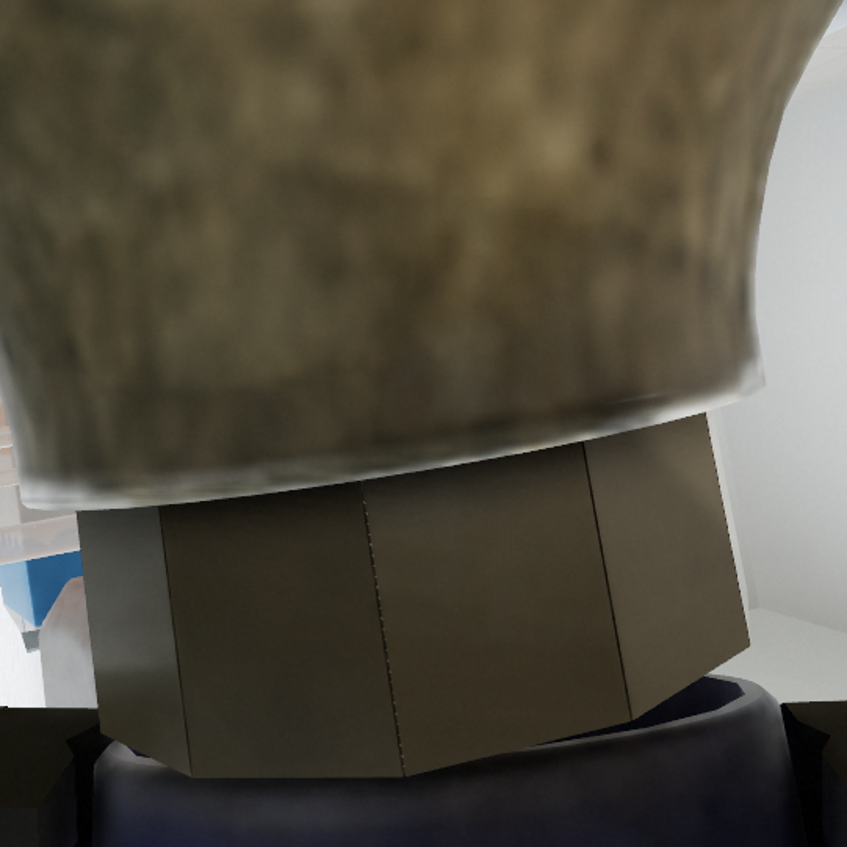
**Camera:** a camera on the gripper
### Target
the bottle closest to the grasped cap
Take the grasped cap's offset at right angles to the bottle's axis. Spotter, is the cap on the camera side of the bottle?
No

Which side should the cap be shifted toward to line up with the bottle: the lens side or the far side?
the lens side

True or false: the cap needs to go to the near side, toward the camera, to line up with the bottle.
True

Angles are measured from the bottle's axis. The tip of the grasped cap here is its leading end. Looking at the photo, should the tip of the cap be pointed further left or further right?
It should be pointed further left.

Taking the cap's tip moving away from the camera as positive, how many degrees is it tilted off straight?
13°
